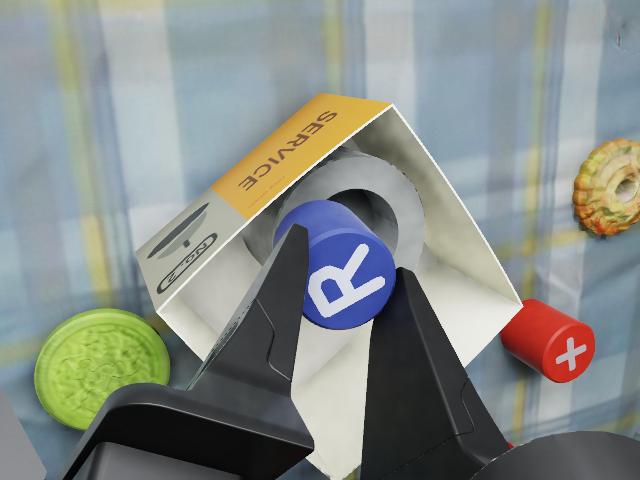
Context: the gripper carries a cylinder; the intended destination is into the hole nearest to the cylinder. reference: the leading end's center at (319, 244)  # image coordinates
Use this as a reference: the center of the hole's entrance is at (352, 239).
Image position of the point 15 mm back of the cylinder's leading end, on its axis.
(331, 263)
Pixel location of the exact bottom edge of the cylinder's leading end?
(318, 288)
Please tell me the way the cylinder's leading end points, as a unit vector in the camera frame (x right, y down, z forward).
[-0.22, -0.32, 0.92]
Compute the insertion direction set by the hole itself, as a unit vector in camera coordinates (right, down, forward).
[-0.37, -0.27, 0.89]
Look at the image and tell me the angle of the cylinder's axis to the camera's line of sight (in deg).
23
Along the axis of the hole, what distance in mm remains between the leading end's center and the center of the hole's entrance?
5.6 mm
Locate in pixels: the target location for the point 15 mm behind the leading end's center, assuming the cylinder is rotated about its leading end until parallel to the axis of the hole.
(338, 259)
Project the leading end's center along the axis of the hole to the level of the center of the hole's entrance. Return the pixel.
(312, 239)
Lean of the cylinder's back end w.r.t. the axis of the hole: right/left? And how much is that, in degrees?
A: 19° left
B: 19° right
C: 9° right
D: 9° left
D
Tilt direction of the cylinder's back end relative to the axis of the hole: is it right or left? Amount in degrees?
9° left
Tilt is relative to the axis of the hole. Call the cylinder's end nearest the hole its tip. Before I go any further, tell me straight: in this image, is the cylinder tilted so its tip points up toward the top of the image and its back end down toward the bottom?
Yes
